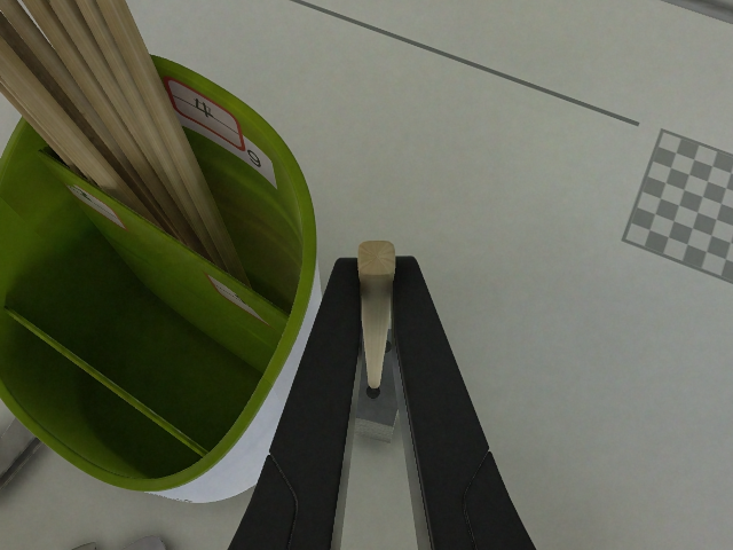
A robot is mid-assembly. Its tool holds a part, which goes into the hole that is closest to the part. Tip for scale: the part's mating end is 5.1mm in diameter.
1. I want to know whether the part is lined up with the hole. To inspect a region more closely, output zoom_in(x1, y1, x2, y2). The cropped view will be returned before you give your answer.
zoom_in(300, 320, 420, 440)
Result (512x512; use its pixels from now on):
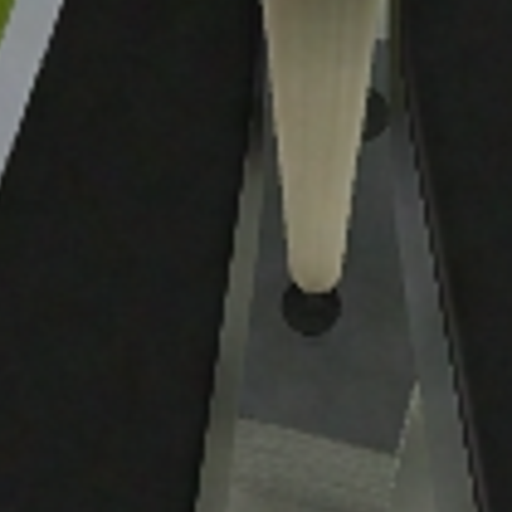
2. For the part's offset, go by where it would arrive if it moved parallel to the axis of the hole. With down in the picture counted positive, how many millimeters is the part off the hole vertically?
-3 mm
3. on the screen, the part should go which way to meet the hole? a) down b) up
a
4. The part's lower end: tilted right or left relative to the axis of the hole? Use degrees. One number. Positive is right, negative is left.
1
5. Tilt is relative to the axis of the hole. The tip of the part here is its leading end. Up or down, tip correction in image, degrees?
Down 7°
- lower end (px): (315, 267)
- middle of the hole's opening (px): (310, 305)
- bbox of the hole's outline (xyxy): [280, 276, 340, 335]
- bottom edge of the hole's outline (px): (310, 335)
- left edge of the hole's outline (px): (280, 305)
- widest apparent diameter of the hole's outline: 60 px
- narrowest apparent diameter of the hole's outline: 59 px
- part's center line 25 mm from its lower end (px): (316, 240)
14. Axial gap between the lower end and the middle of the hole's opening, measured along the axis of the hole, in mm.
Unclear from nearly end-on: probably 0 to 13 mm. A look from the side would help.
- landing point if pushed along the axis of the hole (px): (315, 277)
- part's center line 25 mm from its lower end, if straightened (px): (319, 205)
